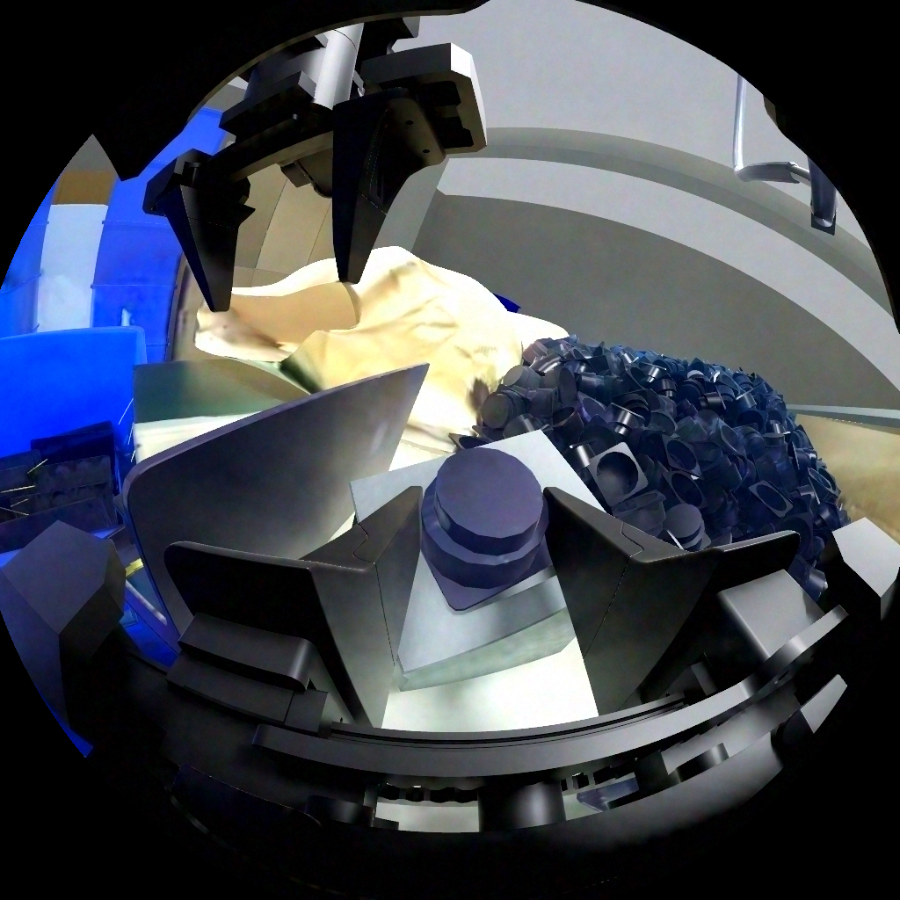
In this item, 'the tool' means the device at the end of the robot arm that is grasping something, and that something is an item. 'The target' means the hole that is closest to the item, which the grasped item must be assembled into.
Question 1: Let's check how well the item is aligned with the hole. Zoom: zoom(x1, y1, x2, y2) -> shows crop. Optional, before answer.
zoom(300, 360, 630, 690)
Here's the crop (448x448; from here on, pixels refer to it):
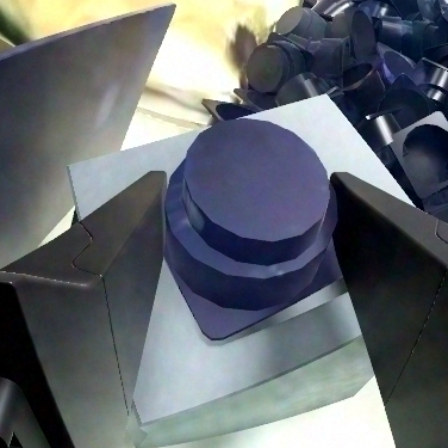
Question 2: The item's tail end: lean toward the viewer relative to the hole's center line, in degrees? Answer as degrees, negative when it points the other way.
-1
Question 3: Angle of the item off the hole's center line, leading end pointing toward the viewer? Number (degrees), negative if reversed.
1
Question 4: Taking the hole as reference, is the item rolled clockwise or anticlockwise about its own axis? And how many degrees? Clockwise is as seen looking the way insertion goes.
Anticlockwise, 5°
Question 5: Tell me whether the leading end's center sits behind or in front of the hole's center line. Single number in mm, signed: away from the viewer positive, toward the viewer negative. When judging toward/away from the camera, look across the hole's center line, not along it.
-2
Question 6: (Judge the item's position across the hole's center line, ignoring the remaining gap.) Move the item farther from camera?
Yes
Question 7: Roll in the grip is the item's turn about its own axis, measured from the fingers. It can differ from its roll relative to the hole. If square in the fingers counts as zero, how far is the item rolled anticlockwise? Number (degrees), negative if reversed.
27
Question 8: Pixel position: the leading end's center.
[245, 241]
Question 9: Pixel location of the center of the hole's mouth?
[256, 238]
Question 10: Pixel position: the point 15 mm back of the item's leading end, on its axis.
[250, 209]
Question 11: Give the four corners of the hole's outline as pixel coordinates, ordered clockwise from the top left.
[144, 195], [292, 150], [376, 277], [204, 351]
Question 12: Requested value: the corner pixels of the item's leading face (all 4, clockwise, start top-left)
[139, 210], [271, 159], [355, 269], [209, 346]
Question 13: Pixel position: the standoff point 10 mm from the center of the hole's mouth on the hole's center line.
[260, 218]
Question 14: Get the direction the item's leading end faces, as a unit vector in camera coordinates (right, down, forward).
[-0.01, 0.71, 0.70]
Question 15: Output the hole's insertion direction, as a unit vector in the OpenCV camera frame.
[0.00, 0.70, 0.71]
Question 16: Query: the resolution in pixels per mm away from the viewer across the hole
3.2
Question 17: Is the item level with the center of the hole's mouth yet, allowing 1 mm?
Yes
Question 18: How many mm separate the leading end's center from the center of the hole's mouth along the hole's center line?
1 mm
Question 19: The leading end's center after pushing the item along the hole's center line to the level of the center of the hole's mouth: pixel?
[245, 243]
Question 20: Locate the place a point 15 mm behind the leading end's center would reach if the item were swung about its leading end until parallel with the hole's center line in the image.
[250, 210]
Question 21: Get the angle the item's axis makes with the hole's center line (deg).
1°
